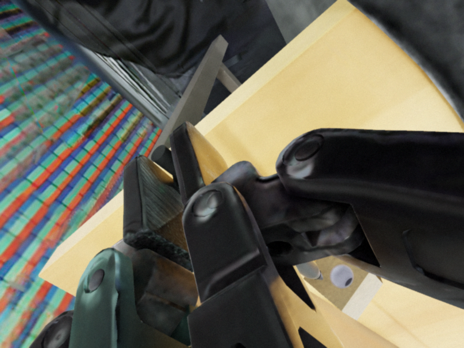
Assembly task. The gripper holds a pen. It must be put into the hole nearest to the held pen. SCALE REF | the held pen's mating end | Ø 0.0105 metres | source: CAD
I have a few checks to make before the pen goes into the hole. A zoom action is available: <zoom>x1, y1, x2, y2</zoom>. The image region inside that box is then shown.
<zoom>270, 230, 370, 330</zoom>
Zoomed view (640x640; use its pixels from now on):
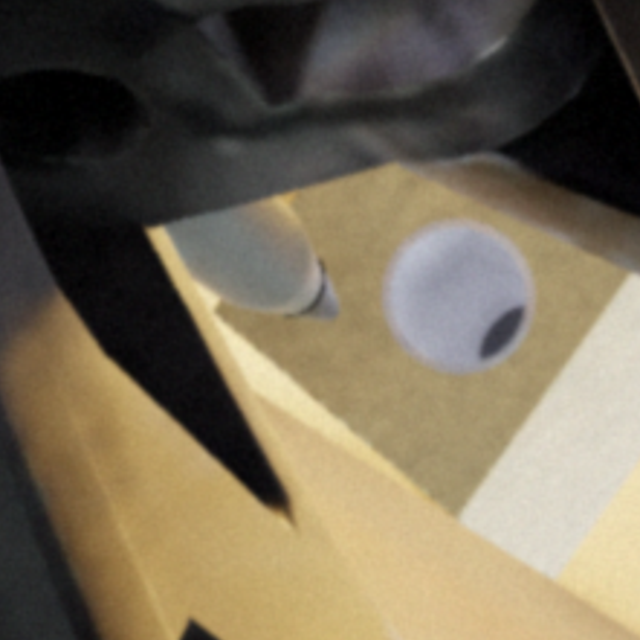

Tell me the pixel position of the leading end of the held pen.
(328, 309)

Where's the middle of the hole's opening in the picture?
(457, 294)

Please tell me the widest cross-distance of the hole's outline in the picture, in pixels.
139 px

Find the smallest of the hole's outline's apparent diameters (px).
134 px

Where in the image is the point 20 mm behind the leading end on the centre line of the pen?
(247, 246)

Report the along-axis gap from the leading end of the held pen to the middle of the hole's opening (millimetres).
21.3 mm

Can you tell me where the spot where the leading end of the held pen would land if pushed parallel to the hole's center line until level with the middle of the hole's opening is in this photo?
(403, 364)

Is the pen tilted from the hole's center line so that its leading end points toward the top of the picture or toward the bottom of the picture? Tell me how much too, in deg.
Down, 1°

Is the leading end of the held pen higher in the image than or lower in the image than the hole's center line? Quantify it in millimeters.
Lower, 5.9 mm

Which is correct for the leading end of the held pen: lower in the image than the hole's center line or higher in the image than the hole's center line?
Lower
